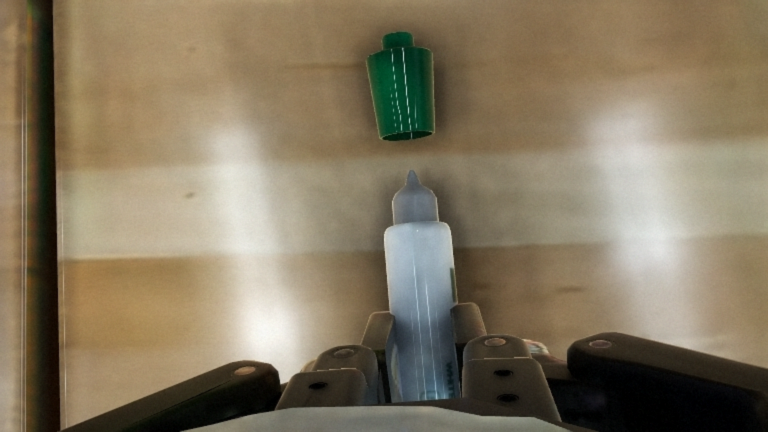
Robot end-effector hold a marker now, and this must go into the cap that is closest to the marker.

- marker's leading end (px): (411, 170)
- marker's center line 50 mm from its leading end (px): (428, 361)
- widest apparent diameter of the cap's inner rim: 51 px
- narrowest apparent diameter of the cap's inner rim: 8 px
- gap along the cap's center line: 9.6 mm
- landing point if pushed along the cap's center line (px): (408, 134)

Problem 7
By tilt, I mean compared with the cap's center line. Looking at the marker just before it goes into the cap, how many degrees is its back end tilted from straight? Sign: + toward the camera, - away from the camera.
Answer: +6.7°

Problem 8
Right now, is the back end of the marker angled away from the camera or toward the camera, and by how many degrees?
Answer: Toward the camera, 6.7 degrees

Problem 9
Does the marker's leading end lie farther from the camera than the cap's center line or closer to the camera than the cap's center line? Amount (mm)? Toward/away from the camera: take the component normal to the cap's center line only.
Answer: closer, 1.7 mm

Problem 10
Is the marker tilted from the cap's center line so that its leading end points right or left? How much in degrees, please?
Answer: right, 0.8 degrees
